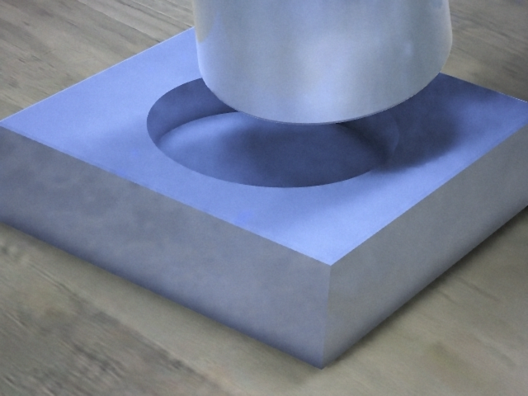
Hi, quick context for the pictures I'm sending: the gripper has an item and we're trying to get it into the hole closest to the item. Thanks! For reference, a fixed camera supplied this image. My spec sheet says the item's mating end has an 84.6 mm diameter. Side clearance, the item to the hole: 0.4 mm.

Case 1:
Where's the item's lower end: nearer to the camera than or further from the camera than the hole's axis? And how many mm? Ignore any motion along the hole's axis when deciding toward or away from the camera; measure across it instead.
further, 3.8 mm
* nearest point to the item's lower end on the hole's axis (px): [277, 49]
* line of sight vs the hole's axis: 62.8°
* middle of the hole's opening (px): [273, 125]
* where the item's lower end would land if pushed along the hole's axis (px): [318, 123]
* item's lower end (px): [324, 47]
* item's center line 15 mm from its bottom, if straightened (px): [328, 5]
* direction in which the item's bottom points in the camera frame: [0.12, 0.76, 0.64]
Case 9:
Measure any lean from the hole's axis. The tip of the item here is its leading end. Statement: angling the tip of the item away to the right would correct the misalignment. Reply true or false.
false
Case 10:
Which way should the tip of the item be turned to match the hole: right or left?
Left
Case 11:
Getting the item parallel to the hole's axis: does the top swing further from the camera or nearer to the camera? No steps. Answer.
further
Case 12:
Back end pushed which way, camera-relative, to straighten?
Away from the camera.
